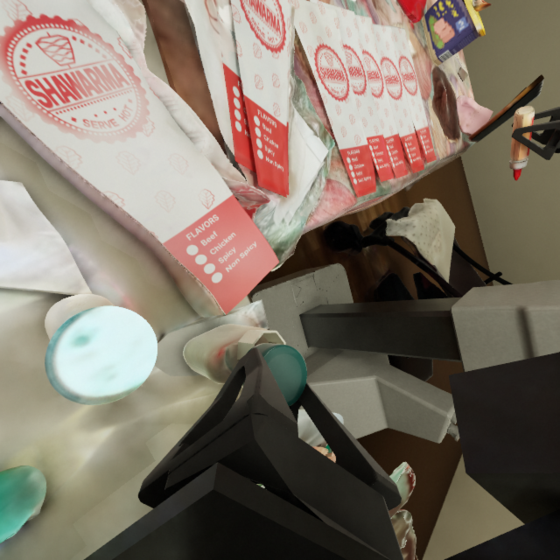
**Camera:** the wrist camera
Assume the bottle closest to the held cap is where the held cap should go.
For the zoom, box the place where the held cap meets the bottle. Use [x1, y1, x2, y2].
[160, 310, 310, 460]
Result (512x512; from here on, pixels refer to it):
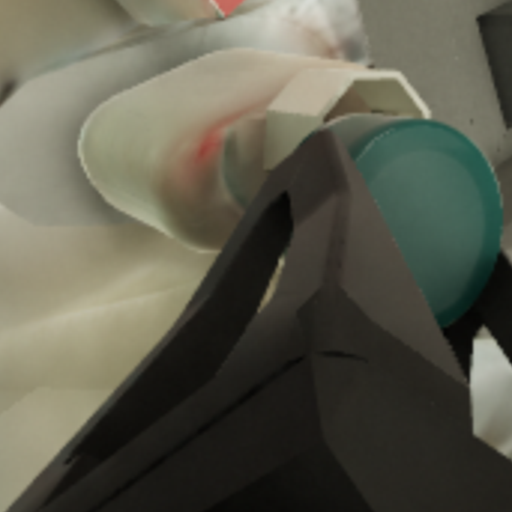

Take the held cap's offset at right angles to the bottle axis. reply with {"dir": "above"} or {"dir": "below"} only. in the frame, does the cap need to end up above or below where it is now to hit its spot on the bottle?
{"dir": "above"}

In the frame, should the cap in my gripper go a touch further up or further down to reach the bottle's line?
up

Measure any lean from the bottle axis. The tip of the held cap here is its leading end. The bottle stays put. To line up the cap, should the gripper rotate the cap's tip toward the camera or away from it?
Rotate the tip 8° toward the camera.

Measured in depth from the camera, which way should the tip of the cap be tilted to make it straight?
Toward the camera

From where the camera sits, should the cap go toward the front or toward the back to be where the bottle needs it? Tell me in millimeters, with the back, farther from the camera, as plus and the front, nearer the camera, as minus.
+5 mm

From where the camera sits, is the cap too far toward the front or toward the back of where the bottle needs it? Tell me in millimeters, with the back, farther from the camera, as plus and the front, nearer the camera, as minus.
-5 mm

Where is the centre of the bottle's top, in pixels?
[375, 143]

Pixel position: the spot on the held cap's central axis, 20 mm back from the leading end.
[416, 225]

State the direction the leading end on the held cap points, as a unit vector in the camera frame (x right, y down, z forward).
[-0.52, 0.14, 0.84]

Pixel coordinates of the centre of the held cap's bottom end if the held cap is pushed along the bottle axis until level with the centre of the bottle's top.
[344, 206]
